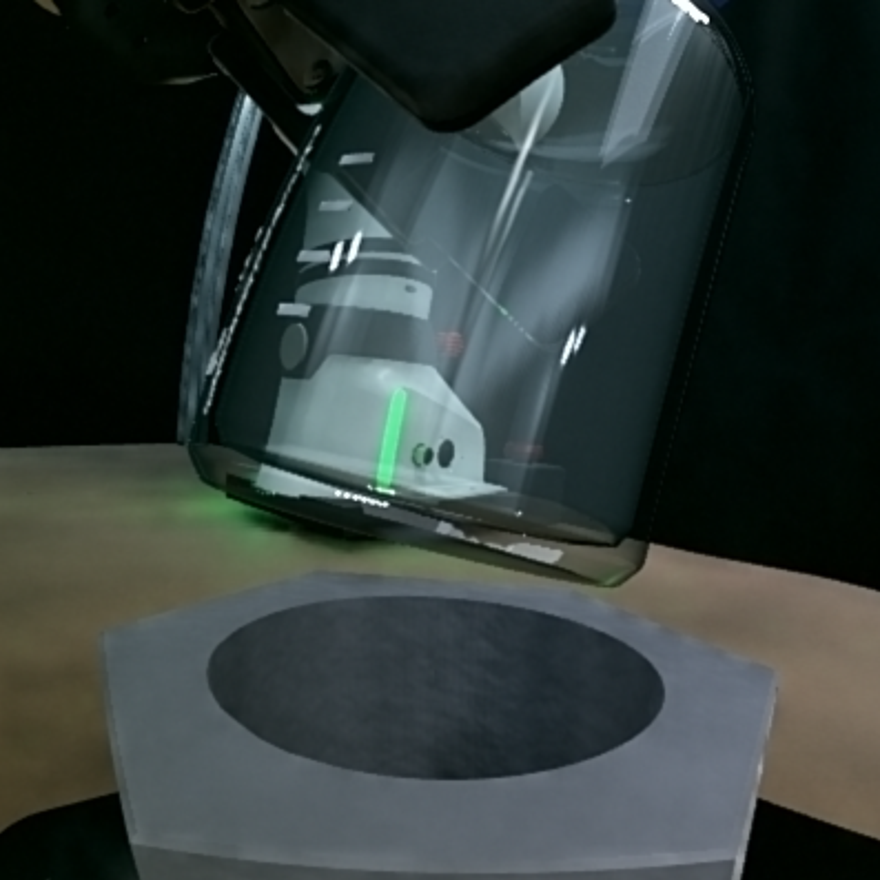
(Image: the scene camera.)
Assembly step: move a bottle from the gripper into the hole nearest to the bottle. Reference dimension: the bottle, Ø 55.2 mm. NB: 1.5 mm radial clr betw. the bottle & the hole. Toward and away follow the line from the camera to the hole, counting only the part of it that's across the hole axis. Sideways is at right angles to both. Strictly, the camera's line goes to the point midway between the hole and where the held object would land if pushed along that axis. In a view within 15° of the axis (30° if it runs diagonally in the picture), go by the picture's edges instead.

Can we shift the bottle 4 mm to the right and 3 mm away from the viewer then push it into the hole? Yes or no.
No. Swing the bottle's top 10 degrees to the left and 10 degrees toward the viewer, pivoting on its bottom. Then make that move, and slide it straight in.
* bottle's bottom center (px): [408, 535]
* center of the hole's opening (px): [436, 661]
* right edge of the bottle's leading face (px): [617, 586]
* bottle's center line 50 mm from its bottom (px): [529, 158]
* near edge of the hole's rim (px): [444, 781]
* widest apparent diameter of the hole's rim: 458 px
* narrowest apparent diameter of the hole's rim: 183 px
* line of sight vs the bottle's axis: 88 degrees
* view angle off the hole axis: 69 degrees
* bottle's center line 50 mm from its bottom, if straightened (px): [470, 114]
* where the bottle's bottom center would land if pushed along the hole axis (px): [403, 667]
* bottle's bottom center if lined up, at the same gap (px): [442, 533]
